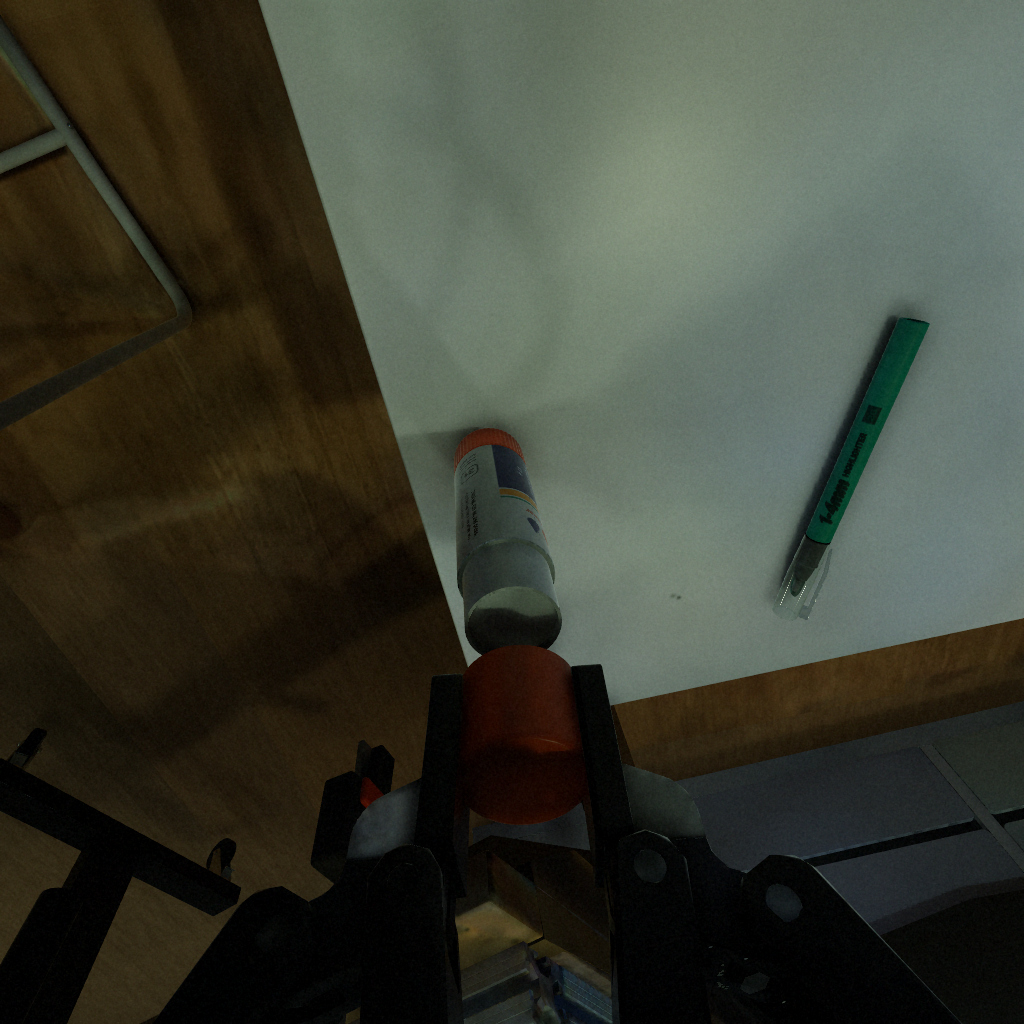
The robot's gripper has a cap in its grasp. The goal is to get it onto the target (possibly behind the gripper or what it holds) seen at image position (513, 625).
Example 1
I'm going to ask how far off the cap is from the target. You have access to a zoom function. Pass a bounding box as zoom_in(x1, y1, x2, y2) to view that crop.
zoom_in(380, 560, 720, 900)
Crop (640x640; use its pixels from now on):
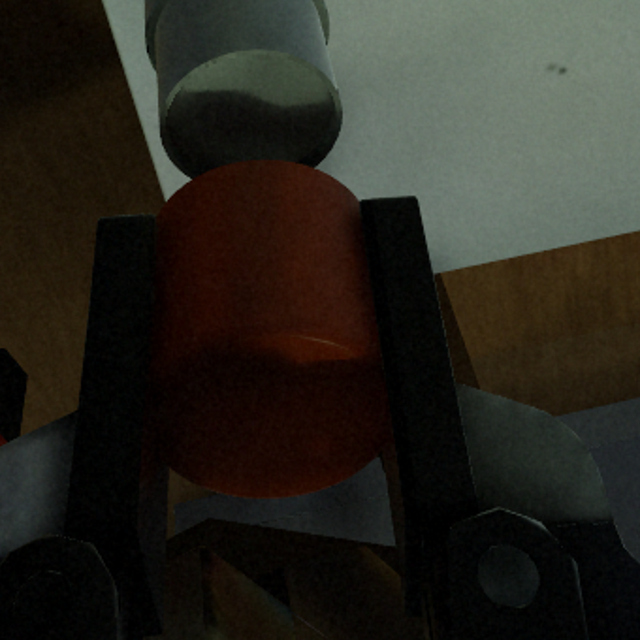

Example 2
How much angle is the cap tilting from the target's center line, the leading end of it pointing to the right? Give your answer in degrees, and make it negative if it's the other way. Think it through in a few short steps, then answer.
Leading end at [261, 243]
20 mm back along its center line: [269, 380]
If it were straight, that would be at [280, 382]
The difference has a component of 11.2 px to the left
At about 9.23 px/mm, that's 11.2 / 9.23 = 1.2 mm
Its tail end leans asin(1.2 / 20) = 3° that way, so its leading end points to the right
Final answer: 3

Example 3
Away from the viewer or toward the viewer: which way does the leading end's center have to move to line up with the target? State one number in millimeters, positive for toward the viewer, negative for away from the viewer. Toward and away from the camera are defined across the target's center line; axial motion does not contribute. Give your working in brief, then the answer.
Leading end at [261, 243], target at [251, 124]
Gap along the axis ≈ 12.1 mm
Pushed straight on, it lands at [251, 174]
Its miss has a component of 50.3 px away from the viewer
Scale that way ≈ 5.73 px/mm
Offset = 50.3 / 5.73 = 8.8 mm
Final answer: 8.8

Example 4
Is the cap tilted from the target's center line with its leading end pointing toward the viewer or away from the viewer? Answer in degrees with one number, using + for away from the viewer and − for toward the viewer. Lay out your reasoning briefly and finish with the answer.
If it were straight, the cap would be seen about 47° from end-on
It's seen about 45° from end-on
Its tail end leans 47 - 45 = 2° toward the viewer, so its leading end points away from the viewer
Final answer: 2

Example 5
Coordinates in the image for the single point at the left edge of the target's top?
[159, 137]

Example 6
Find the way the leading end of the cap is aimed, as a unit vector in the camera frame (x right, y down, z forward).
[-0.03, -0.47, 0.88]

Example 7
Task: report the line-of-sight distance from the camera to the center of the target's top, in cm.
14.5 cm

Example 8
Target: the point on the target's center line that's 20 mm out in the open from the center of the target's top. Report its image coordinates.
[269, 240]

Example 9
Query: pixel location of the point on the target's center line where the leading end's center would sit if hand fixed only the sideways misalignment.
[261, 190]

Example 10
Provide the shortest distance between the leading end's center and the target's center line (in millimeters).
8.8 mm
